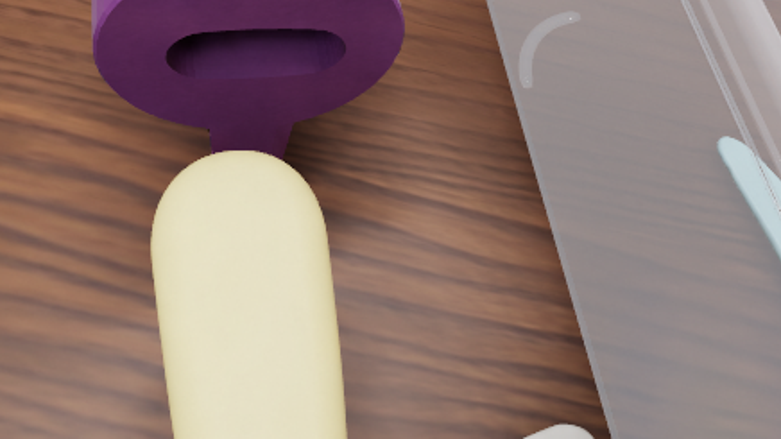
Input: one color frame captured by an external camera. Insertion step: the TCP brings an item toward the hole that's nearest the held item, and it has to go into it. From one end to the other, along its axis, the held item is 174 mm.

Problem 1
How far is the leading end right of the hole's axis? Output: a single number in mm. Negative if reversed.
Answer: -5.8
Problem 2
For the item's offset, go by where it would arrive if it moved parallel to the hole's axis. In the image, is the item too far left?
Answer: Yes
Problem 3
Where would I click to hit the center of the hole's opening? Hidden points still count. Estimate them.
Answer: (259, 54)
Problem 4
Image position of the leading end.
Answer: (231, 154)
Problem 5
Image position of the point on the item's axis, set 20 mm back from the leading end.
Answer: (248, 290)
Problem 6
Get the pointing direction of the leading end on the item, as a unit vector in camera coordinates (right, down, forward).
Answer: [-0.25, -0.86, 0.44]
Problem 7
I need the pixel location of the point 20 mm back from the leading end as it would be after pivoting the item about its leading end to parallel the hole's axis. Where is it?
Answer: (247, 289)
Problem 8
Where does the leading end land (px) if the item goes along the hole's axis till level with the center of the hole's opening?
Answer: (220, 59)
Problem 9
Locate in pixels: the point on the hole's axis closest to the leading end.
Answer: (273, 147)
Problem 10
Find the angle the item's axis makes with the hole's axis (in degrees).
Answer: 1
